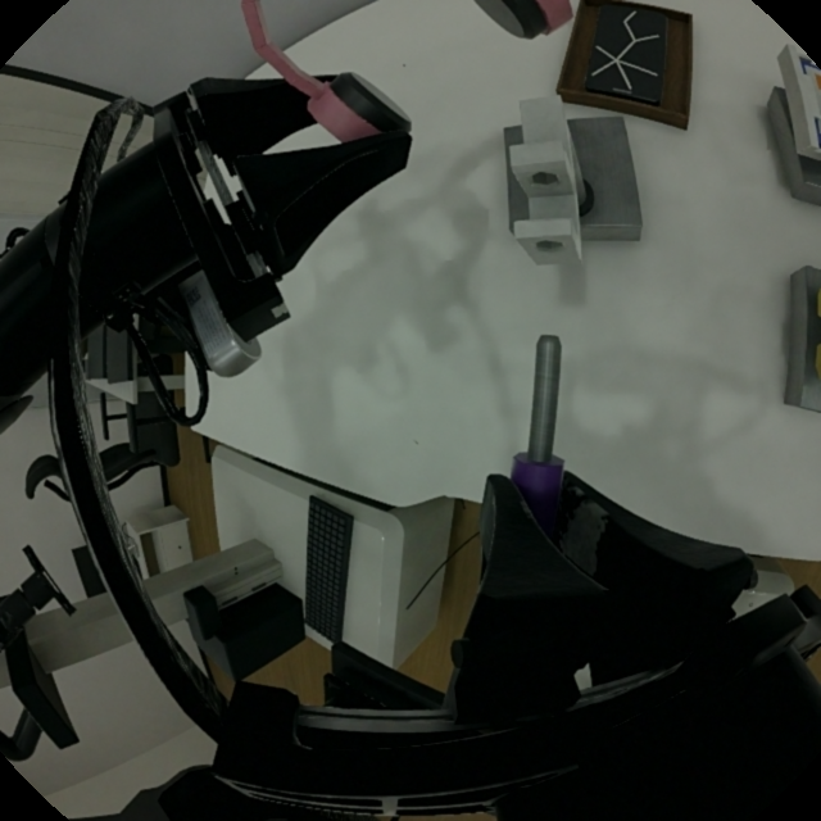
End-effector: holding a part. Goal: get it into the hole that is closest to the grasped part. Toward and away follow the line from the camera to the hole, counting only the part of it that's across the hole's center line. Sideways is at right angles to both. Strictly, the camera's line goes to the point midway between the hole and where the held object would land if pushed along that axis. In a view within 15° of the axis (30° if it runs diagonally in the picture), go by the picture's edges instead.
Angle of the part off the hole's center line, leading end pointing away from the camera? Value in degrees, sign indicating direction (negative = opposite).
-1
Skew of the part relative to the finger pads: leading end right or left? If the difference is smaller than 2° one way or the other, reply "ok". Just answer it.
ok
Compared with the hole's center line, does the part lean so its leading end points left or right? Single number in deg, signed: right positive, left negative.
1
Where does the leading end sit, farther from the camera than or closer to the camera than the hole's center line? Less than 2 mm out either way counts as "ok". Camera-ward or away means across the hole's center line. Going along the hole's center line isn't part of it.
closer
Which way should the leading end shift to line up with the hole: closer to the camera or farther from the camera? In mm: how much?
farther, 5.5 mm
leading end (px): [549, 335]
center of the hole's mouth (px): [548, 246]
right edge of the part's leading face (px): [560, 336]
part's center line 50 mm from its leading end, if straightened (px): [538, 495]
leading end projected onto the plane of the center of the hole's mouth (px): [548, 241]
